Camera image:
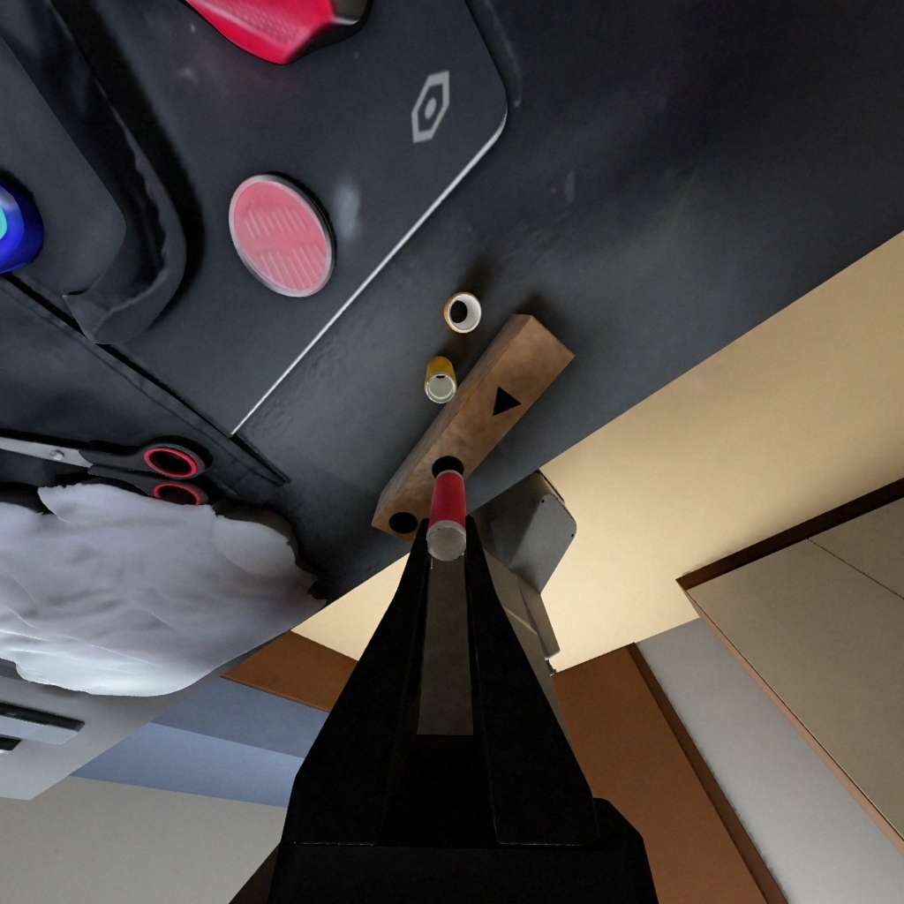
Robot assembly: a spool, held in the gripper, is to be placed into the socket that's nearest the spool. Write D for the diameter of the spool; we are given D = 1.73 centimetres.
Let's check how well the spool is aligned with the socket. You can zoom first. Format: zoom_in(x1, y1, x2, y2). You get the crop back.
zoom_in(310, 400, 500, 590)
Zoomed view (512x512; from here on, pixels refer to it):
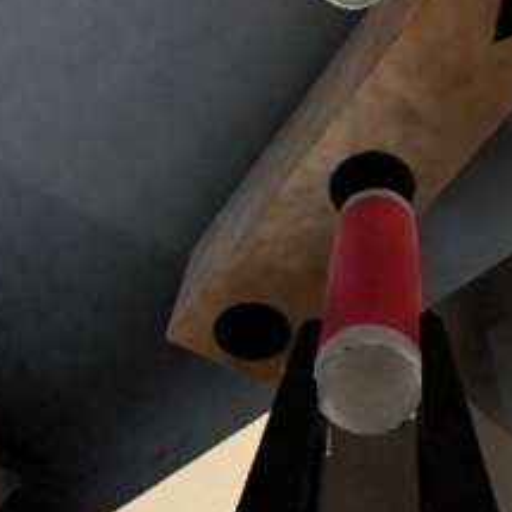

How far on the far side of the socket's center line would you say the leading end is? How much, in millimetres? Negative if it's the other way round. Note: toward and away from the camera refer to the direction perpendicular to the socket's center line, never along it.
-10.4

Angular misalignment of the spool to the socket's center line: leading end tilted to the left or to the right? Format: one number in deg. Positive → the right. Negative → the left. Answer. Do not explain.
3

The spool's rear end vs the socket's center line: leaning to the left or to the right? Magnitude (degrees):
left, 3 degrees

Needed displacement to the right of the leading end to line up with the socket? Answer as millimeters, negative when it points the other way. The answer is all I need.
-0.6

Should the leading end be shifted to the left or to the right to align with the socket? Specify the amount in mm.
left, 0.6 mm

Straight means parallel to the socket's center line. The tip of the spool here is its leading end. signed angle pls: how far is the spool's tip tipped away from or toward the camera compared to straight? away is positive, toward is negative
+10°
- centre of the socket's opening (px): (372, 188)
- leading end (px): (376, 222)
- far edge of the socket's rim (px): (374, 221)
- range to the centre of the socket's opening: 19.1 cm
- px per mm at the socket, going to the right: 3.7
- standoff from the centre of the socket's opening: 30.4 mm
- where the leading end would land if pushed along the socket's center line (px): (372, 154)
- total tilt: 11 degrees
